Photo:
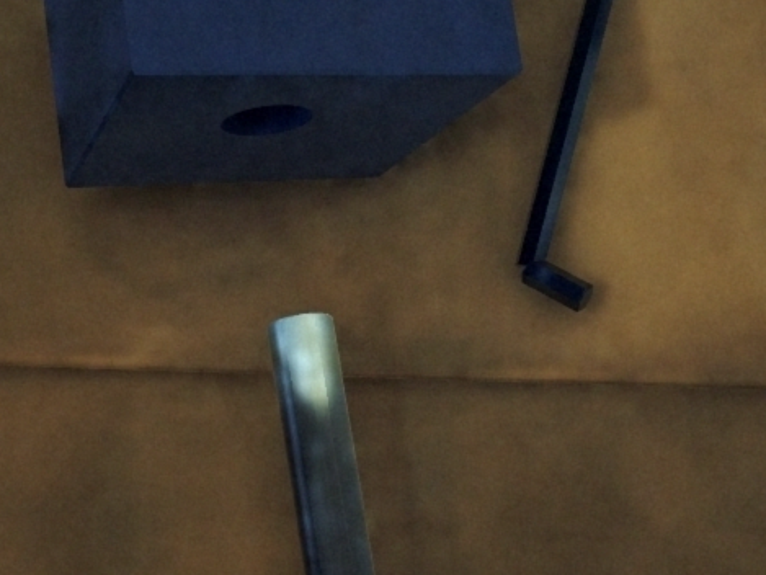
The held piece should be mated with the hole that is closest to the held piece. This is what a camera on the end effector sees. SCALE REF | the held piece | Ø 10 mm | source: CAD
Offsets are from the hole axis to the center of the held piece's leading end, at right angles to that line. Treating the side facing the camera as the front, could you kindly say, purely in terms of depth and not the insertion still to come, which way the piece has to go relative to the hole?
Toward the front
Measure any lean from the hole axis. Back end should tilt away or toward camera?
away
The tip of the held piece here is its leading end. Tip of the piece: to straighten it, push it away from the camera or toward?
Toward
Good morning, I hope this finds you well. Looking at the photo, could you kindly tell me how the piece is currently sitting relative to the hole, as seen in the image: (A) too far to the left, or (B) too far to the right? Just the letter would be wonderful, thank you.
B
